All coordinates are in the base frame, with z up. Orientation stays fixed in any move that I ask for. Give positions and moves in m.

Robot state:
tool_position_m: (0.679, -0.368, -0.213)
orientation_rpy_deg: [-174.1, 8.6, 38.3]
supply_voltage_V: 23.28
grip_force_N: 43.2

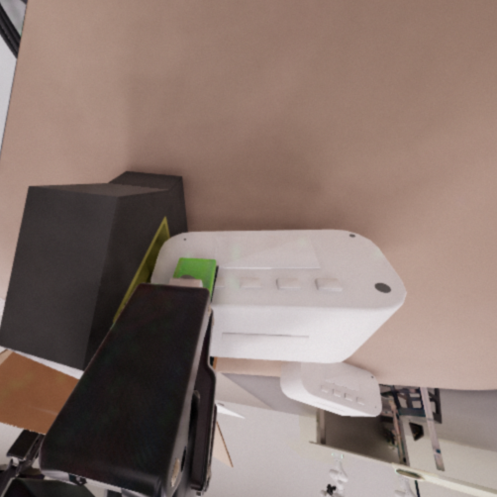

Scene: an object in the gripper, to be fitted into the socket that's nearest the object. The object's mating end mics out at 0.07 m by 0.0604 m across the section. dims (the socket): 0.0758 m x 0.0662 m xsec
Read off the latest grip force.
43.2 N
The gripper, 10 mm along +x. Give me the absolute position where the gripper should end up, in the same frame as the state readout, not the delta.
(0.689, -0.368, -0.213)
